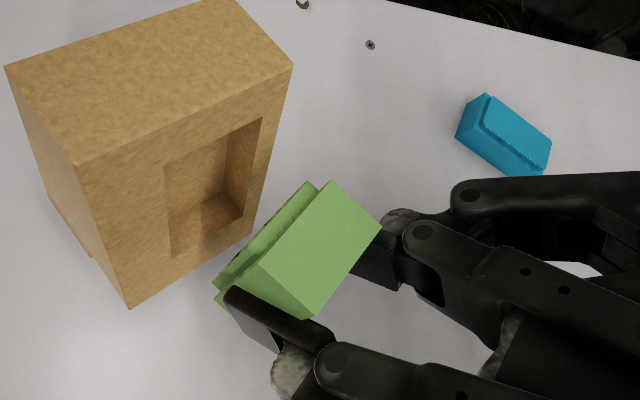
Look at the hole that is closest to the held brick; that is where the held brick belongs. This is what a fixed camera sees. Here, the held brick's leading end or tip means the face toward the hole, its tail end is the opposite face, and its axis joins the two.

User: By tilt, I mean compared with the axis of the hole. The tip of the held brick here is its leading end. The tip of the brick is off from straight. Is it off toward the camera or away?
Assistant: toward

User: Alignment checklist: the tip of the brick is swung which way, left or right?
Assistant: left

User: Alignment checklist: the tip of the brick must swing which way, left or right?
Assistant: right

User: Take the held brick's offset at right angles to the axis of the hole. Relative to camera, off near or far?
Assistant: Near

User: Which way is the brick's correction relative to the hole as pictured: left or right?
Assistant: Left
